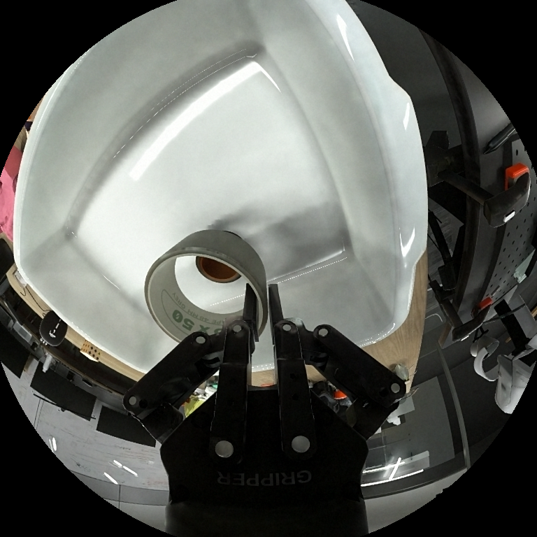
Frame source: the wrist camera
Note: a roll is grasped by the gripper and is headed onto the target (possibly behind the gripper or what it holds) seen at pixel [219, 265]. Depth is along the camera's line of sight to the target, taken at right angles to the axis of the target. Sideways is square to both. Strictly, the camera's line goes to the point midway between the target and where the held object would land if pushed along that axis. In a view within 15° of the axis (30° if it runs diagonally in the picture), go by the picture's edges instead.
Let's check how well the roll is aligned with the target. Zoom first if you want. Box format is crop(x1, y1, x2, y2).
crop(130, 220, 290, 380)
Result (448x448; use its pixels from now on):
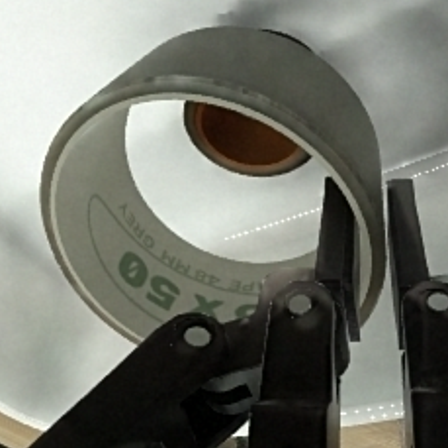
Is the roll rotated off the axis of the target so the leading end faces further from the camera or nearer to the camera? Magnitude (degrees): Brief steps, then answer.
If it were straight, the roll would be seen about 46° from end-on
It's seen about 29° from end-on
Its rear end leans 46 - 29 = 17° nearer to the camera, so its leading end points further from the camera
So: Further, 17 deg
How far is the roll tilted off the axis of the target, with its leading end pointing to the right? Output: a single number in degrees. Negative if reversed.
4
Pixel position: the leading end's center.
(240, 163)
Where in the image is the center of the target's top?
(250, 127)
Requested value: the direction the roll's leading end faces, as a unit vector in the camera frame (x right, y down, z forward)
[-0.04, -0.40, 0.92]
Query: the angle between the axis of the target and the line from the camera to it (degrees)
43 deg
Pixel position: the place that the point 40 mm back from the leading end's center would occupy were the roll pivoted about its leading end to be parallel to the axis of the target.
(211, 269)
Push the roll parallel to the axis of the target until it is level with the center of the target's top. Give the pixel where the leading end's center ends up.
(250, 129)
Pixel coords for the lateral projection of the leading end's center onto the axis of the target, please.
(240, 161)
